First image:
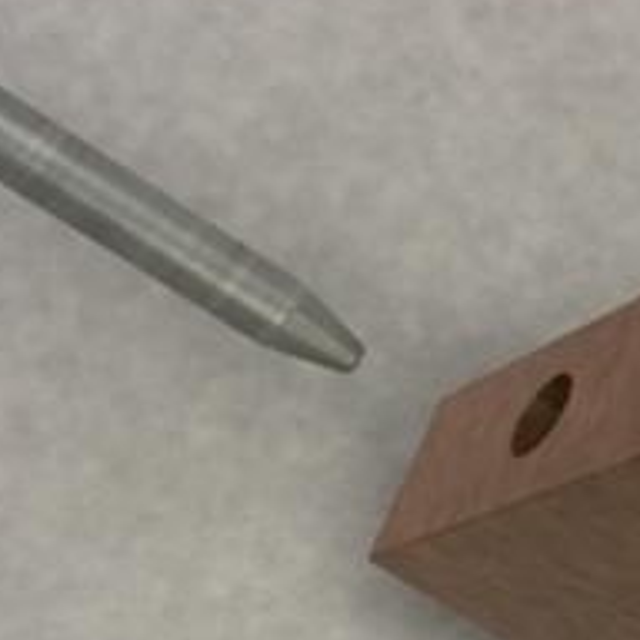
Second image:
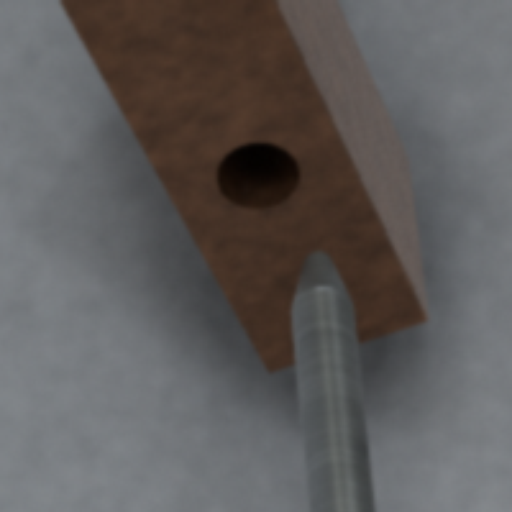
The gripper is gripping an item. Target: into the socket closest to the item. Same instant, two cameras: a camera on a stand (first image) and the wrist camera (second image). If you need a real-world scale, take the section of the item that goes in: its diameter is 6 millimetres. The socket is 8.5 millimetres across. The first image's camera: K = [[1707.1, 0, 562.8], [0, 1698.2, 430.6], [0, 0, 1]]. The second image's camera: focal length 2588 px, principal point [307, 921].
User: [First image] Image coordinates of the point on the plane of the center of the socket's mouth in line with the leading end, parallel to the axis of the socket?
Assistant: [527, 470]

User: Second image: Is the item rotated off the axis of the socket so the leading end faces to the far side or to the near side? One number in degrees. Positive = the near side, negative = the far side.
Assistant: 0

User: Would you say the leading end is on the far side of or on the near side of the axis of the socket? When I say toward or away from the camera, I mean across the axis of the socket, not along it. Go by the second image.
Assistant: Near side

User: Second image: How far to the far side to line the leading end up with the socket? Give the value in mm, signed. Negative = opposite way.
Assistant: 3.6

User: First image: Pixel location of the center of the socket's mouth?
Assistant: [541, 415]

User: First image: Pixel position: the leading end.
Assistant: [356, 361]

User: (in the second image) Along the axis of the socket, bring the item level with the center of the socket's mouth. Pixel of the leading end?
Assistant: [306, 143]

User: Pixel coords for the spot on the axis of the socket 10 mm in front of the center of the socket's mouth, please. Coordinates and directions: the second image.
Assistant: [263, 243]

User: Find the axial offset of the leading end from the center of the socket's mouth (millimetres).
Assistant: 17.1 mm

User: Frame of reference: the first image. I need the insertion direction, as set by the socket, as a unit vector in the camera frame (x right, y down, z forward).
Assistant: [0.78, 0.51, 0.36]

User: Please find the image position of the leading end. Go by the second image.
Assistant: [317, 260]

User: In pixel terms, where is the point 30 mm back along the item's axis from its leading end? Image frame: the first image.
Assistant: [18, 146]

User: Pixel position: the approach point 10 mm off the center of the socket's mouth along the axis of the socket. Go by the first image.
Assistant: [446, 353]

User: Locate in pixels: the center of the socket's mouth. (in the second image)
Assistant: [258, 176]

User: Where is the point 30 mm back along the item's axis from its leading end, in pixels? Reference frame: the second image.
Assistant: [339, 487]
